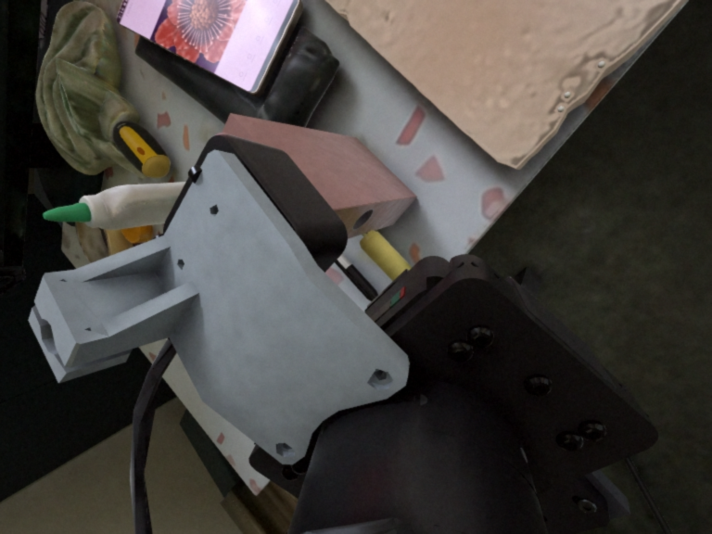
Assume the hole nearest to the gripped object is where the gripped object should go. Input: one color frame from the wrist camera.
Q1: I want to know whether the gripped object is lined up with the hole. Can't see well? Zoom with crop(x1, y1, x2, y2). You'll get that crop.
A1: crop(320, 180, 420, 280)
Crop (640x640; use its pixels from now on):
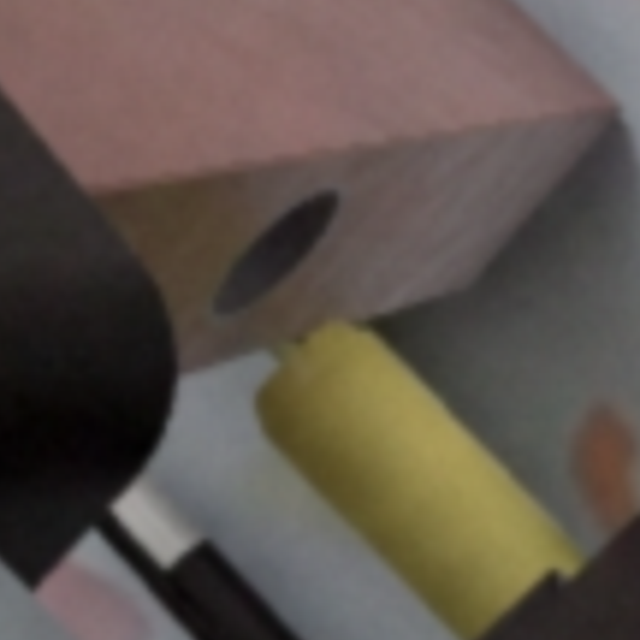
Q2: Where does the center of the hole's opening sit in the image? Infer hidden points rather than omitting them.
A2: [276, 254]
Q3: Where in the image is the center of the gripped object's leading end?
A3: [294, 362]
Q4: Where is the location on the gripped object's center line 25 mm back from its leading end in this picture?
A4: [497, 572]
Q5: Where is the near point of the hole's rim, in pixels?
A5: [260, 235]
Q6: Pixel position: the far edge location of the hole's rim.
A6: [291, 271]
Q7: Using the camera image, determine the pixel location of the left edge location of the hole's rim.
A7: [214, 314]
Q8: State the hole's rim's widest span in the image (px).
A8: 172 px
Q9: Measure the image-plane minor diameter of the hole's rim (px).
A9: 47 px
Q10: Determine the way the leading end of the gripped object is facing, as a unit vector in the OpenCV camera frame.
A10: [-0.68, -0.72, 0.11]
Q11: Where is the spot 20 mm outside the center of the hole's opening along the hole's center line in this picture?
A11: [440, 424]
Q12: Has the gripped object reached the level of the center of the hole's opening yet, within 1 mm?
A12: No
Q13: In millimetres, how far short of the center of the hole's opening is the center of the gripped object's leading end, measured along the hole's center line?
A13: 6 mm
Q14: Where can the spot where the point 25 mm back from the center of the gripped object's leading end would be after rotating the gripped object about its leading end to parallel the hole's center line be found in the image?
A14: [495, 572]
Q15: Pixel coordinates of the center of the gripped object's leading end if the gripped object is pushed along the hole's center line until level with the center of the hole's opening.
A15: [245, 311]
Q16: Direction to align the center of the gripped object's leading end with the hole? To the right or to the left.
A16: Right
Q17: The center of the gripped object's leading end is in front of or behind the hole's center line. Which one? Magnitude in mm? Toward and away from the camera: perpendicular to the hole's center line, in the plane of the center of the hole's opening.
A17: Behind, 6 mm
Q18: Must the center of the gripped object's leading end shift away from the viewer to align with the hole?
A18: No
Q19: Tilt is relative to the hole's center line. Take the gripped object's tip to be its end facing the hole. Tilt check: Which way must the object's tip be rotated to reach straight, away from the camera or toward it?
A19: The tip must be rotated 5° away from the camera.
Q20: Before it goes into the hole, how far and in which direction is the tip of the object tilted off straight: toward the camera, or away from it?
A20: 5° toward the camera
